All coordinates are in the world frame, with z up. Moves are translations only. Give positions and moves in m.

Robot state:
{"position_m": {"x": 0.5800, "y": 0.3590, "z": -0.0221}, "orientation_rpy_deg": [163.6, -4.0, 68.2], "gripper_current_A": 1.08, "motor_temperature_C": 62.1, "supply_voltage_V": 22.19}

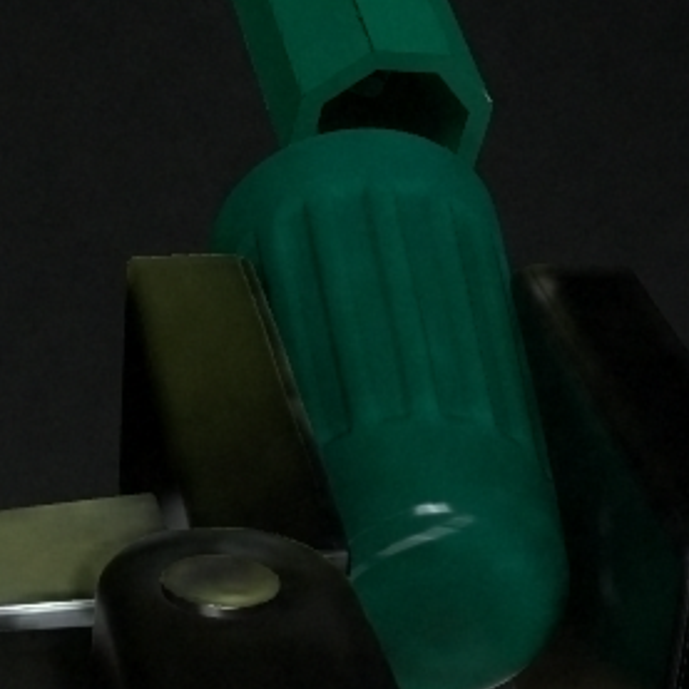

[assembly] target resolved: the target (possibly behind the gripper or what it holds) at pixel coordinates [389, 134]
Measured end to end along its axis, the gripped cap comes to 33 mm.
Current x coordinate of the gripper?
0.5800

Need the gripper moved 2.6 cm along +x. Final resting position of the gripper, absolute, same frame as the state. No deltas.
{"x": 0.6060, "y": 0.3590, "z": -0.0221}
